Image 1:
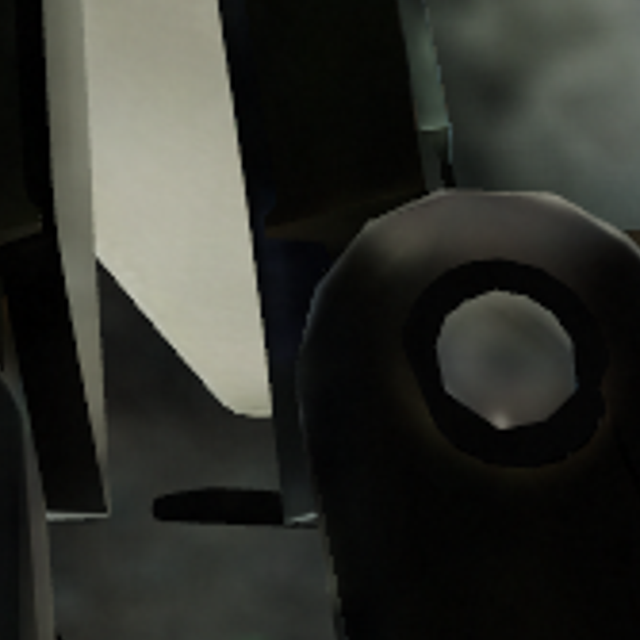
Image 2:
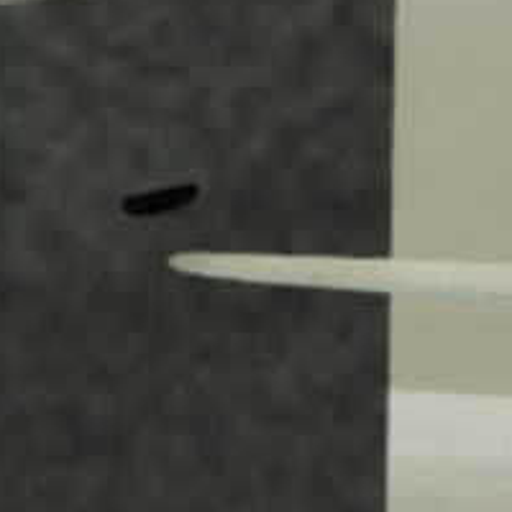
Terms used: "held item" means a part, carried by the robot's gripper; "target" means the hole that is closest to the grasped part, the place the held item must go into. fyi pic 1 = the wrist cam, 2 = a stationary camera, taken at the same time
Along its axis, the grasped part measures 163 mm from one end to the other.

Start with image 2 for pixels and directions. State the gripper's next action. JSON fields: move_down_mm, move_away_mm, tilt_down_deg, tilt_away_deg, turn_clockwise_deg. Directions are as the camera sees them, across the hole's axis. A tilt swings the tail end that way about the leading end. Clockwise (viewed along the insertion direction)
{"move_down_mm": -5.4, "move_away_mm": 0.1, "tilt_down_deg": 4, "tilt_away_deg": -10, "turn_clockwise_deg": 0}

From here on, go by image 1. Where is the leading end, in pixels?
x=266, y=413

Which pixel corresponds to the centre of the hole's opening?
x=237, y=506

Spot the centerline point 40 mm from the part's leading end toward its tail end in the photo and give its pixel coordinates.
x=216, y=122

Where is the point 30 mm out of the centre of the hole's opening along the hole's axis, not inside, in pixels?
x=300, y=301

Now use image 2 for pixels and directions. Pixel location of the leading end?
x=169, y=258

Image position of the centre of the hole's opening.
x=160, y=201

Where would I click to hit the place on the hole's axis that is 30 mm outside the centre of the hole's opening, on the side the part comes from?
x=386, y=248

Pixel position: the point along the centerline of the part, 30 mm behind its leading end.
x=431, y=291

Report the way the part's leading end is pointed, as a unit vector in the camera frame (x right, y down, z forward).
[-0.84, -0.11, 0.53]

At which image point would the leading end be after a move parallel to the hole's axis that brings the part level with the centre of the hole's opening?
x=148, y=254

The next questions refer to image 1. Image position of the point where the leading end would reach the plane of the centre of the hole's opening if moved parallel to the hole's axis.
x=260, y=431
